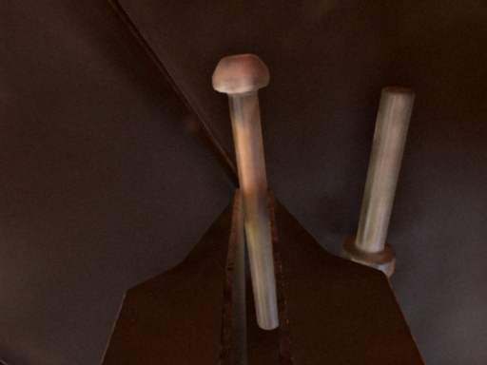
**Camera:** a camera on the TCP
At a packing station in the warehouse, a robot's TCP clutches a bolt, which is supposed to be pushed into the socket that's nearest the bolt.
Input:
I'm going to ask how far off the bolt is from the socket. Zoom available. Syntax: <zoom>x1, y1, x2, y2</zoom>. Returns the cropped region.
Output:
<zoom>140, 115, 390, 365</zoom>
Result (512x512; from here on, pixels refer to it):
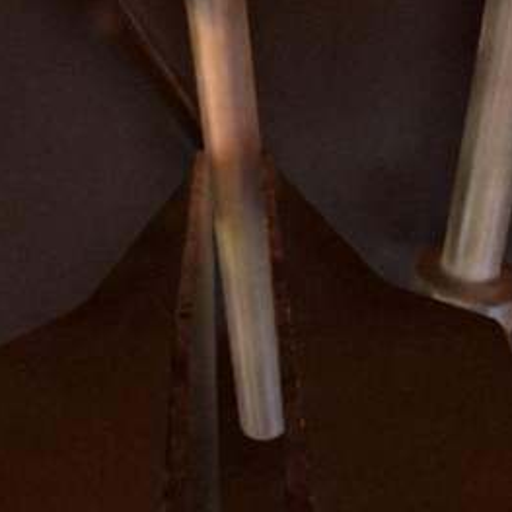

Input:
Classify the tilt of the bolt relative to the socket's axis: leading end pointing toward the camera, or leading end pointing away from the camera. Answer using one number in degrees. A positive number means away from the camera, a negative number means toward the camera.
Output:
-6

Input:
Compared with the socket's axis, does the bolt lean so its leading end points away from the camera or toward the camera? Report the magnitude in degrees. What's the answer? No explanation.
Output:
6° toward
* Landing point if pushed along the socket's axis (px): (261,475)
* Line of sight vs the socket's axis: 40°
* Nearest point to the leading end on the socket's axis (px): (315,441)
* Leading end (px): (265,425)
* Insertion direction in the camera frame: [-0.02, 0.87, 0.48]
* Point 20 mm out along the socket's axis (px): (326,346)

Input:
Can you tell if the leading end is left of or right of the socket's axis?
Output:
Left
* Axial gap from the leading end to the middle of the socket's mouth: 7.5 mm

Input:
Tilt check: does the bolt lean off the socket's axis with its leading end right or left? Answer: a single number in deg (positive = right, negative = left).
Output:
9

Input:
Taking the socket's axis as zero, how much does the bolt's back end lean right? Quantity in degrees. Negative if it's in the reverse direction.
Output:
-9

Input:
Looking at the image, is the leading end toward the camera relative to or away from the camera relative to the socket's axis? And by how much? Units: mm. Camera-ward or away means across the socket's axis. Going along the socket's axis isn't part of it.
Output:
1.2 mm away

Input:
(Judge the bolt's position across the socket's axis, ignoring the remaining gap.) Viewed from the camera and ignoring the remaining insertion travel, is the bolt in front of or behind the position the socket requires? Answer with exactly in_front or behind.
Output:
behind
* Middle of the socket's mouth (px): (310,491)
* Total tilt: 11°
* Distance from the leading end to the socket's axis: 5.4 mm
